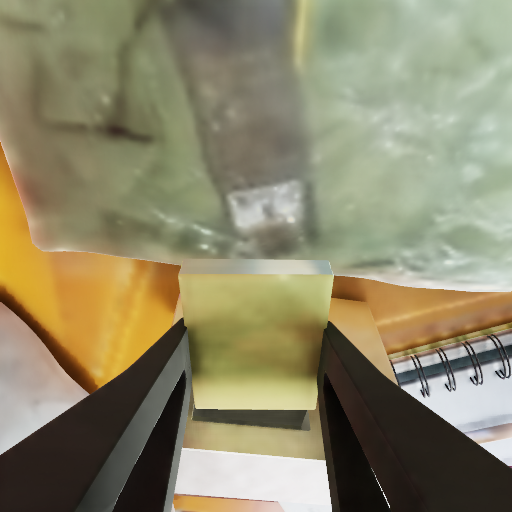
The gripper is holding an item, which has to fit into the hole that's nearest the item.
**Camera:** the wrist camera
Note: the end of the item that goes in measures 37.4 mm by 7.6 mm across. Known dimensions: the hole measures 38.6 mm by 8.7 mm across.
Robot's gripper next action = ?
Swing the item's rear end 9° right, pivoting on its leading end. Then push it straight in.
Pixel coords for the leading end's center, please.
(255, 400)
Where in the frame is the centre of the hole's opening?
(251, 414)
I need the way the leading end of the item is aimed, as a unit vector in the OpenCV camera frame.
[-0.01, 0.85, 0.53]
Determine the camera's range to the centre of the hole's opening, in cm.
13.9 cm
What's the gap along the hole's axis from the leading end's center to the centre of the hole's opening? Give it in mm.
7.2 mm
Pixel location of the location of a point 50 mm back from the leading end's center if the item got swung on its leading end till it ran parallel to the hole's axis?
(287, 274)
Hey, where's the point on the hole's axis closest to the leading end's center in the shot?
(255, 400)
